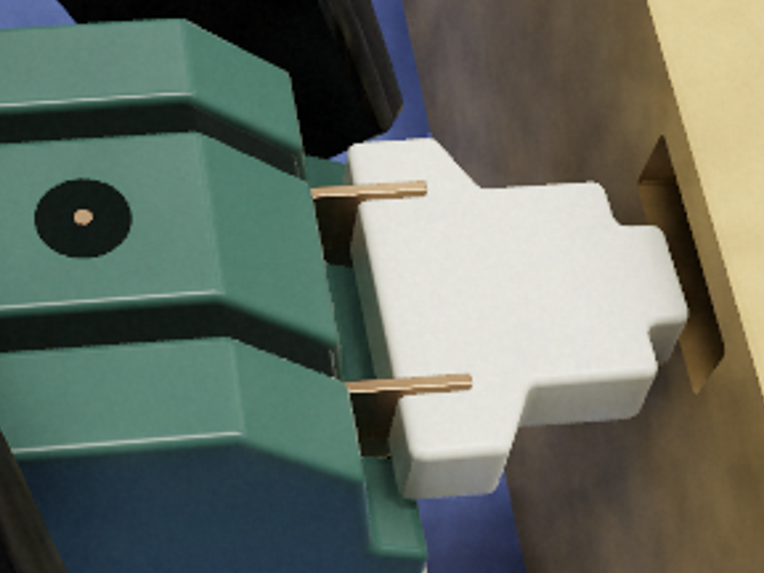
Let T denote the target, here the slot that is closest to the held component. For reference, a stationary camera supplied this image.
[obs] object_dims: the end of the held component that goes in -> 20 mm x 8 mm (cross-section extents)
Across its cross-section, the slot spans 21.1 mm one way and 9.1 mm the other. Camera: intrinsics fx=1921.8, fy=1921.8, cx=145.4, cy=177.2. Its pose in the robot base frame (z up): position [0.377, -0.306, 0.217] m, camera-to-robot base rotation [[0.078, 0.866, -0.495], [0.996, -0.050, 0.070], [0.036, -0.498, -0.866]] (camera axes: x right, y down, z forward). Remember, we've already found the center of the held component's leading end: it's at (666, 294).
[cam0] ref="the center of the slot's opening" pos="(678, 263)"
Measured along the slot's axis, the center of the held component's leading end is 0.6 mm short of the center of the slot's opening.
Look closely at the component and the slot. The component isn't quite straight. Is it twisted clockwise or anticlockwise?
anticlockwise

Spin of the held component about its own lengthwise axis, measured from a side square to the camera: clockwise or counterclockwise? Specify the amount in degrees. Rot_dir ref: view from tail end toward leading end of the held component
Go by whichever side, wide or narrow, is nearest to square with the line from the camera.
Counterclockwise, 32°

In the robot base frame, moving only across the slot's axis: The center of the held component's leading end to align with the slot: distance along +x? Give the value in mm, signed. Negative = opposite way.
-1.4

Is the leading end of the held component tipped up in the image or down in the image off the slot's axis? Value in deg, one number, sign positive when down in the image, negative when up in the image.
1

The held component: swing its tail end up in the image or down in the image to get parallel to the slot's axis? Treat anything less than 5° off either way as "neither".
neither

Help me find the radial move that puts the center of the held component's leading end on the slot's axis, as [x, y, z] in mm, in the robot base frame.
[-1.4, 0.0, 3.0]

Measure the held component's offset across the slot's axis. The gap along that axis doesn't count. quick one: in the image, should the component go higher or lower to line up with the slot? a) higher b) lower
a

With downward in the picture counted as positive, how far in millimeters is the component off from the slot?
+2.6 mm

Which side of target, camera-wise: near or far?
Far.

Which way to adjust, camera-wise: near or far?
Near.

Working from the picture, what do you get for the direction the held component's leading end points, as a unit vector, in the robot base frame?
[-0.02, 1.00, 0.00]
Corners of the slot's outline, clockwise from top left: (663, 131), (726, 352), (694, 397), (636, 183)
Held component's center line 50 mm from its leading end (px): (92, 335)
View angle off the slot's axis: 70°
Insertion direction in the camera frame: [0.99, -0.08, 0.09]
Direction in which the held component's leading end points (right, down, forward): [0.99, -0.06, 0.08]
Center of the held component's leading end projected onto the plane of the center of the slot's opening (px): (673, 293)
